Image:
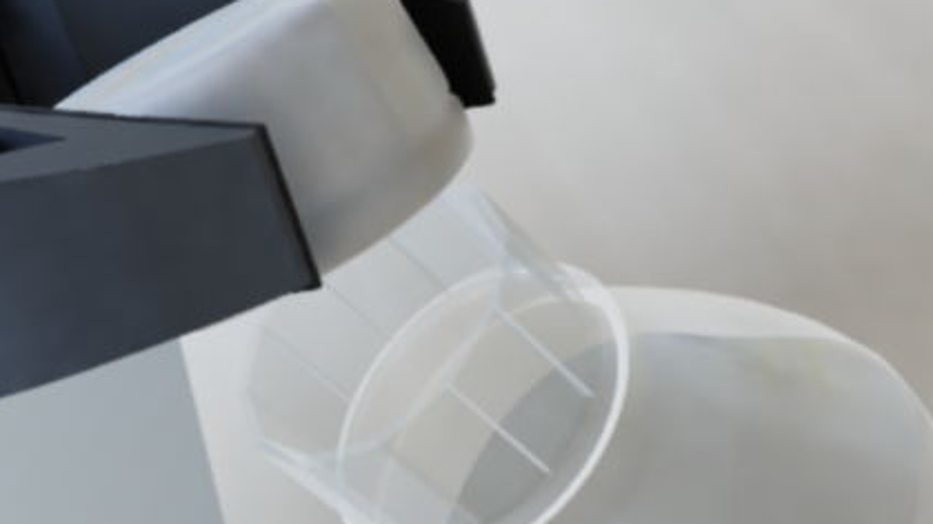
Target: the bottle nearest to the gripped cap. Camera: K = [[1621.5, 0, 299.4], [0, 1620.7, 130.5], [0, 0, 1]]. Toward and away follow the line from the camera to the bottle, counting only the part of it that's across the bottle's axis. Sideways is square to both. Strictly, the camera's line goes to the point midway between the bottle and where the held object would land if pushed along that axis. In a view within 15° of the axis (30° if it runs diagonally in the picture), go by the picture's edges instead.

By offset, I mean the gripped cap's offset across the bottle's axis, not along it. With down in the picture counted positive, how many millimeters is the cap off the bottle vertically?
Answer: -1 mm
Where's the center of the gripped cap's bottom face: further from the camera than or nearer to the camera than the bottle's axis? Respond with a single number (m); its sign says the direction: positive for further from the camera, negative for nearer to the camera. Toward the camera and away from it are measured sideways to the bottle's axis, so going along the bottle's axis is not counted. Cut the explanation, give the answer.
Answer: -0.001
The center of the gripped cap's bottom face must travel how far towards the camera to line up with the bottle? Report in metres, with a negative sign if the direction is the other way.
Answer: -0.001
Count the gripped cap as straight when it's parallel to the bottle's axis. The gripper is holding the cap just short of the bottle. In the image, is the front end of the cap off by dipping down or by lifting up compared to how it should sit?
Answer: down
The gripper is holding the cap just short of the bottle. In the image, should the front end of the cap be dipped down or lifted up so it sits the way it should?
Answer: up
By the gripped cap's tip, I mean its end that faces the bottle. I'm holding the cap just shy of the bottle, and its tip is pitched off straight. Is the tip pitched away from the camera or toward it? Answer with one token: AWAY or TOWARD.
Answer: TOWARD
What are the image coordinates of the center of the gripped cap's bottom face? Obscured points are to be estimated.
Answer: (290, 229)
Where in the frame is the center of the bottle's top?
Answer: (366, 315)
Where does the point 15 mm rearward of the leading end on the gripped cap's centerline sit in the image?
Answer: (218, 97)
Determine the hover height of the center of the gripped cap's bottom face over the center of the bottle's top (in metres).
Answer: 0.014
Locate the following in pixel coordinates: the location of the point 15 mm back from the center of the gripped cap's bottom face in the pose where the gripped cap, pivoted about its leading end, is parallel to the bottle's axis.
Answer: (187, 139)
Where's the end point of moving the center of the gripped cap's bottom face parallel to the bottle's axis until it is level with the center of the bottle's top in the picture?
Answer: (381, 309)
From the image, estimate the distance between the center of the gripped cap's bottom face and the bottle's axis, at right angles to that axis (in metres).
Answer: 0.002
